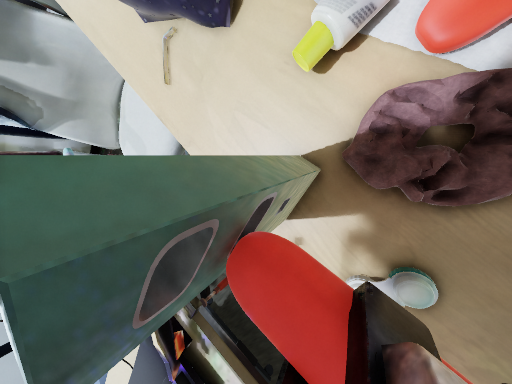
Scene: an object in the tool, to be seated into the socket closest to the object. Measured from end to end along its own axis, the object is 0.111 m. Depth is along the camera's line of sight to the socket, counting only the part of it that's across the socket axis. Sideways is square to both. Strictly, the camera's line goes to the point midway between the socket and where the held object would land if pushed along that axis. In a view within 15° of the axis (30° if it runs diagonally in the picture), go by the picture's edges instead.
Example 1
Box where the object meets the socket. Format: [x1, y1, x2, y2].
[120, 134, 370, 384]
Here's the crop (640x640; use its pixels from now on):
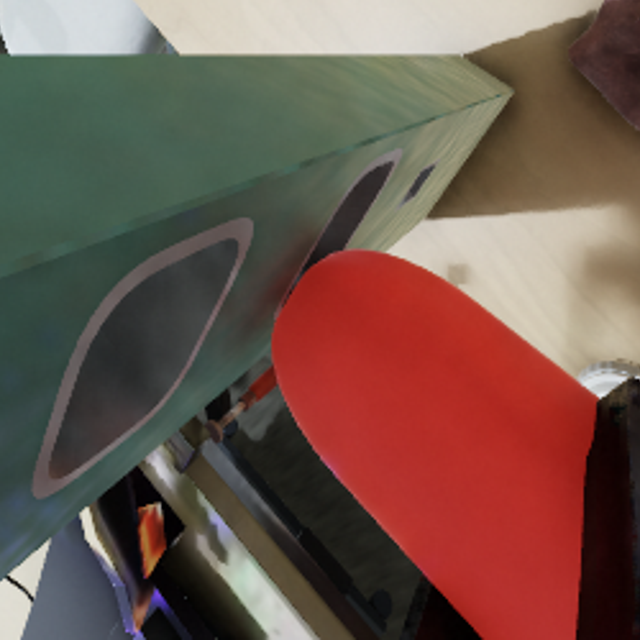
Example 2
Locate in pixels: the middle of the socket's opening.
(337, 237)
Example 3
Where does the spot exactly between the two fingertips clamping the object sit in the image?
(577, 513)
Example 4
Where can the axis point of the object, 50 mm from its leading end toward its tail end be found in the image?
(538, 515)
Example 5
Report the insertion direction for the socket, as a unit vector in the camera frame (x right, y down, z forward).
[-0.74, -0.59, 0.32]
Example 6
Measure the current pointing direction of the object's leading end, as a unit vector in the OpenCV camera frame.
[-0.76, -0.58, 0.30]
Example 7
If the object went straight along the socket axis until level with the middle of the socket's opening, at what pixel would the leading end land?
(288, 281)
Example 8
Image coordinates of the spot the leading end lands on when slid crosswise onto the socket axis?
(346, 245)
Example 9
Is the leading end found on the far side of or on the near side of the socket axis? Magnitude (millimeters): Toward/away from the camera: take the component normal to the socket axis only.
Can't tell exactly from this view: probably between 10.0 mm to the near side and 0.0 mm. I'd look again from closer, or from another side.
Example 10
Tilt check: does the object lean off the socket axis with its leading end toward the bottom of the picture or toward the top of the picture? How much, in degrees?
Down, 1°
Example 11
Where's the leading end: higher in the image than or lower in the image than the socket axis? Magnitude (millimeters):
Lower, 12.6 mm
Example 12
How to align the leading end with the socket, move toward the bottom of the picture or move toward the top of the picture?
Up
